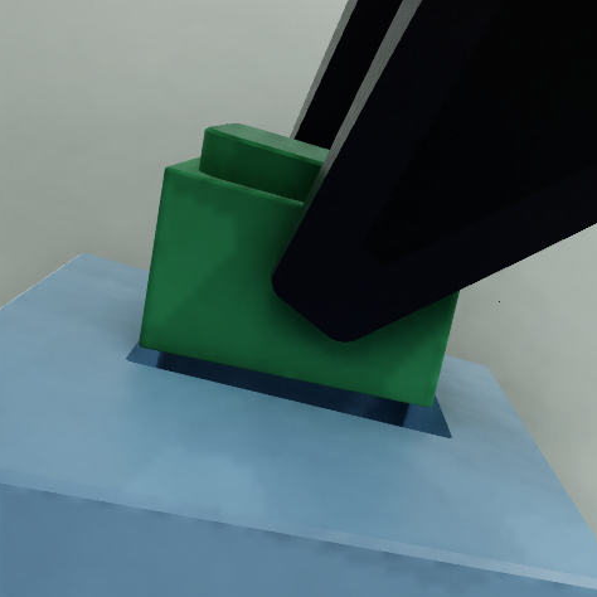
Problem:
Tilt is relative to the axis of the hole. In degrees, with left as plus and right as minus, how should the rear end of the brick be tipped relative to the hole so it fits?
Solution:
-3°
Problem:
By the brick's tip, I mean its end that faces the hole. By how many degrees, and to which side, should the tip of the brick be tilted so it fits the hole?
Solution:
3° to the left
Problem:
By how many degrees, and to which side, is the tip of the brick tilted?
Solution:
3° to the right
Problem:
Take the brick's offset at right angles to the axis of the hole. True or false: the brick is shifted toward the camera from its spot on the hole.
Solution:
False
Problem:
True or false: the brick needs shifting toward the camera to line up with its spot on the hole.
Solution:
True
